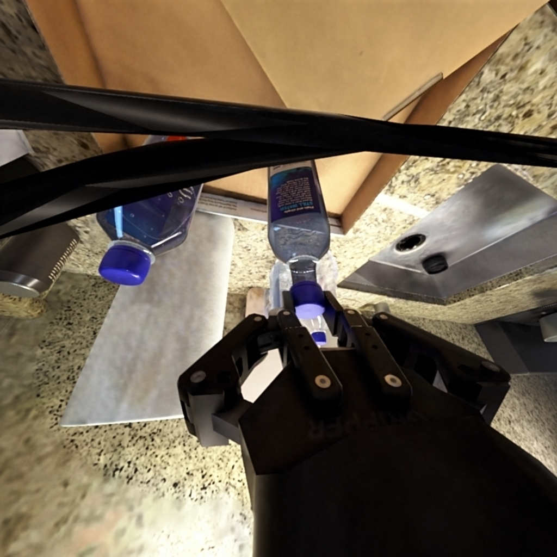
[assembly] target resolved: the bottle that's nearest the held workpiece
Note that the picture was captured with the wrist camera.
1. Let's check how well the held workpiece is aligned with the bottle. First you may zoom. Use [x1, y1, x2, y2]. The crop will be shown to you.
[240, 240, 340, 340]
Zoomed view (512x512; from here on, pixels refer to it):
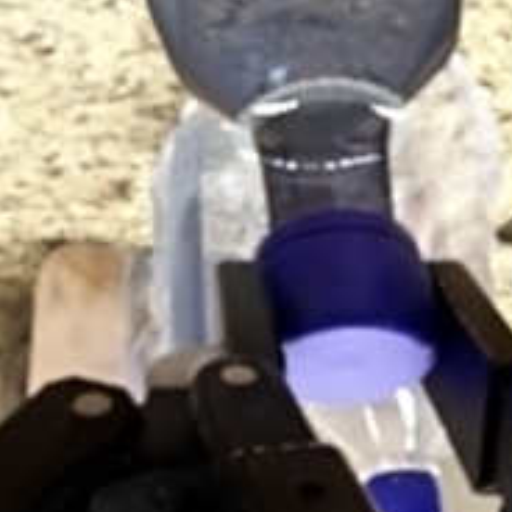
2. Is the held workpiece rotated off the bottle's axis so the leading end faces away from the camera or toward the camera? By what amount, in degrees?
Away, 8 deg
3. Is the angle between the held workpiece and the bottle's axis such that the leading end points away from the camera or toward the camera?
Away
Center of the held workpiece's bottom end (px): (334, 256)
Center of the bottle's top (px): (331, 222)
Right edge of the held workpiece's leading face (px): (419, 247)
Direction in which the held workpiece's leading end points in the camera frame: [-0.01, -0.78, 0.62]
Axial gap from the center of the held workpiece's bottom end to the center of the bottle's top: 7 mm
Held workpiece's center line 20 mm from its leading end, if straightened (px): (346, 365)
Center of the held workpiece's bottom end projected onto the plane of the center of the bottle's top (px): (330, 222)
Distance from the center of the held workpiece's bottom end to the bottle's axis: 0 mm
